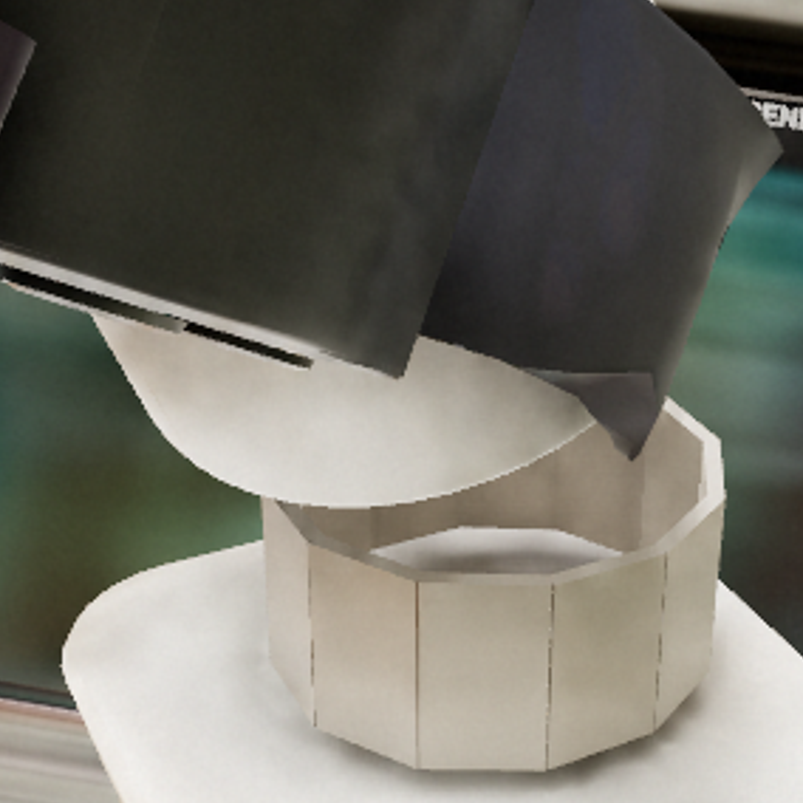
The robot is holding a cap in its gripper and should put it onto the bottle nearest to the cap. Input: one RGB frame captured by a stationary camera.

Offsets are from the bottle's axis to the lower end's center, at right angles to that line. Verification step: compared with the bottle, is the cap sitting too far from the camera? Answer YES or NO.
NO
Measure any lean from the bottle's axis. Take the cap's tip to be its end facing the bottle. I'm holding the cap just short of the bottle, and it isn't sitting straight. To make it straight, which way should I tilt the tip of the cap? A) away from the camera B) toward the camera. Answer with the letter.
B
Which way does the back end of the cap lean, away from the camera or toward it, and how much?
Toward the camera, 20 degrees.
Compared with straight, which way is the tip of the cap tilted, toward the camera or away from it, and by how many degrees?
Away from the camera, 20°
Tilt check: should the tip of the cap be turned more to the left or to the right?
left
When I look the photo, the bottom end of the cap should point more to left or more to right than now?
left
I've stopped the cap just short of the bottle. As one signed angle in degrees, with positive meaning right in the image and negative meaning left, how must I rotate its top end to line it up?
17°
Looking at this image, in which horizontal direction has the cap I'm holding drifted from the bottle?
To the left.
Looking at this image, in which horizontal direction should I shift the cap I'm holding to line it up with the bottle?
To the right.
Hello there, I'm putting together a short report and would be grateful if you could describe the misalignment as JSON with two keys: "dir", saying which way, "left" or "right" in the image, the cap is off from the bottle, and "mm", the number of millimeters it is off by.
{"dir": "left", "mm": 5}
